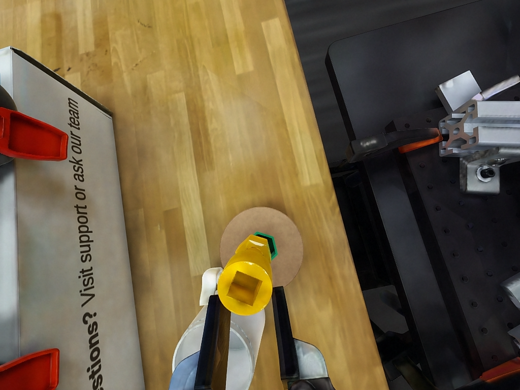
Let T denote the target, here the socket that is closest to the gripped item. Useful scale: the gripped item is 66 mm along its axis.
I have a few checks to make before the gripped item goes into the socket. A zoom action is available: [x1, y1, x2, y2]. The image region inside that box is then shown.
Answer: [200, 190, 310, 300]
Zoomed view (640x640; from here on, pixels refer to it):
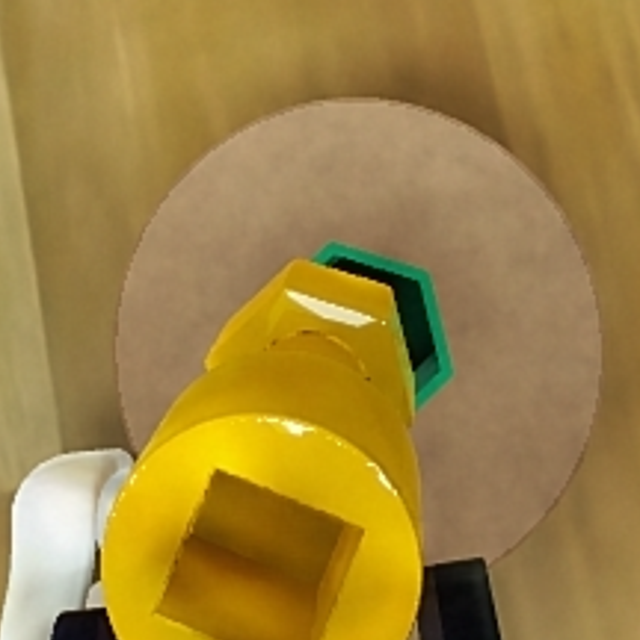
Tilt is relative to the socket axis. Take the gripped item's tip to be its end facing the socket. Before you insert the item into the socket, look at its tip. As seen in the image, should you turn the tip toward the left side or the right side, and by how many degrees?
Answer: The right side, 2 degrees
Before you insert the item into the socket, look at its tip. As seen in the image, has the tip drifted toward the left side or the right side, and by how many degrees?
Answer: The left side, 2 degrees
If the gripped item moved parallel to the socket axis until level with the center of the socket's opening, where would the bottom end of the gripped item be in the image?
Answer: (336, 332)
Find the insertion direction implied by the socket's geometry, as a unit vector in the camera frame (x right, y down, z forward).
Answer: [0.08, 0.15, 0.98]
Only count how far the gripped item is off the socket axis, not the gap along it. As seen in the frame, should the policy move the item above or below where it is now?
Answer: Below
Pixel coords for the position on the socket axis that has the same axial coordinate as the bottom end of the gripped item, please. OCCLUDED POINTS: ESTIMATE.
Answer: (340, 364)
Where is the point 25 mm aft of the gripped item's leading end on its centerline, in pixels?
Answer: (304, 411)
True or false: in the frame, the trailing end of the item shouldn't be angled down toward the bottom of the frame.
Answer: True
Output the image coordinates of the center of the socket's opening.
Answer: (354, 343)
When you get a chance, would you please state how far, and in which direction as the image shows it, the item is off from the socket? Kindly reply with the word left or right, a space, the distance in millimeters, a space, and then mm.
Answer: left 3.0 mm
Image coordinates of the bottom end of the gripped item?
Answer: (319, 351)
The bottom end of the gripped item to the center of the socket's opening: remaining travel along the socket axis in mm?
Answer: Can't tell exactly from nearly end-on: about 10 to 31 mm. A side view would settle it.
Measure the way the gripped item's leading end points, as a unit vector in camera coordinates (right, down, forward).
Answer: [0.05, -0.01, 1.00]
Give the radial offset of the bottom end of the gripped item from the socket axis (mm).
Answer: 3.5
